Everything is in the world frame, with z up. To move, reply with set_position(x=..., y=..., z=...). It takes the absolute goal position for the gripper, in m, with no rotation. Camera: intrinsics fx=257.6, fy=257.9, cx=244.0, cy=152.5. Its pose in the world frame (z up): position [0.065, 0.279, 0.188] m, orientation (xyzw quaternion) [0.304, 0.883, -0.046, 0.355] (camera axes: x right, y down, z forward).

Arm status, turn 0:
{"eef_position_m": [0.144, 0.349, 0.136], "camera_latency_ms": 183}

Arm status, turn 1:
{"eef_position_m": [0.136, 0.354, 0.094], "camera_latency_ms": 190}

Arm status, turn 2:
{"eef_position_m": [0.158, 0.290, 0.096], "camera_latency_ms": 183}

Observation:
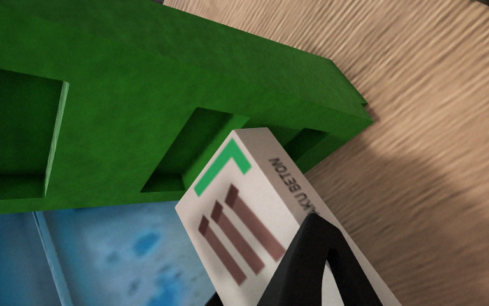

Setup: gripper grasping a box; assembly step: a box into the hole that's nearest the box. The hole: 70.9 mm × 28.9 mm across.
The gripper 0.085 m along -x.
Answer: set_position(x=0.073, y=0.290, z=0.096)
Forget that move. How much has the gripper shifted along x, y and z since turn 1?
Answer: [0.022, -0.064, 0.002]
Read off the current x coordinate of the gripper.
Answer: 0.158
